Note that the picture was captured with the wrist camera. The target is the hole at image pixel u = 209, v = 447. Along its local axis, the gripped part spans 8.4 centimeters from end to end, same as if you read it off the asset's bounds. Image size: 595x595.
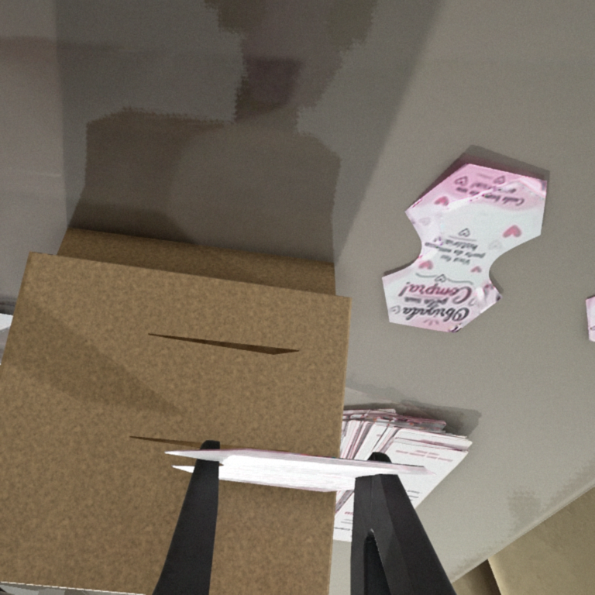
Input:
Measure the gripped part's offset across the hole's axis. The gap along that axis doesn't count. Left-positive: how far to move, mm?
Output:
16.4 mm
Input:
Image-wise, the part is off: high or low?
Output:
Low
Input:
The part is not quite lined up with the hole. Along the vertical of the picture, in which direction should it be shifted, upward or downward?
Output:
Upward
